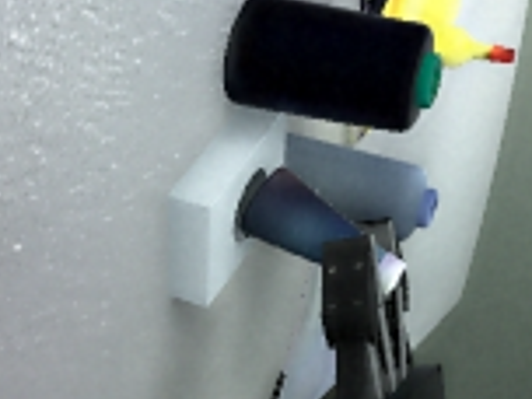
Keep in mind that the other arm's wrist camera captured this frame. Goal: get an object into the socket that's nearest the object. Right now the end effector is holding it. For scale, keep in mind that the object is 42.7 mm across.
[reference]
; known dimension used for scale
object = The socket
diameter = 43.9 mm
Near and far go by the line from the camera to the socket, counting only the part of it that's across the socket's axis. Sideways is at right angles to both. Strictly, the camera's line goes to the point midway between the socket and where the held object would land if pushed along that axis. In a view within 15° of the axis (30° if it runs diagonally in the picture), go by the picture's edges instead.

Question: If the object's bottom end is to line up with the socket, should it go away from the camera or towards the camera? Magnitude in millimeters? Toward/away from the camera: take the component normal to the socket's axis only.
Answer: Hard to tell from this view: probably between 9.0 mm towards and 17.0 mm away. A closer look or another angle would help.

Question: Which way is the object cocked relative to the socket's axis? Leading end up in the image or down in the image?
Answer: Up

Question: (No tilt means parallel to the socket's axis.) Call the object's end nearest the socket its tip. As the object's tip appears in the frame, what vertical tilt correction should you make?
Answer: Tip tilted down

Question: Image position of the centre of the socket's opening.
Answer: (250, 205)

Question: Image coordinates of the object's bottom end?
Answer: (261, 197)

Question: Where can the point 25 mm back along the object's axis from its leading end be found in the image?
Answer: (297, 220)

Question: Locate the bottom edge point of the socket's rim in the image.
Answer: (238, 243)

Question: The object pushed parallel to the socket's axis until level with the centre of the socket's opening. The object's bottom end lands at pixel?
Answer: (249, 194)
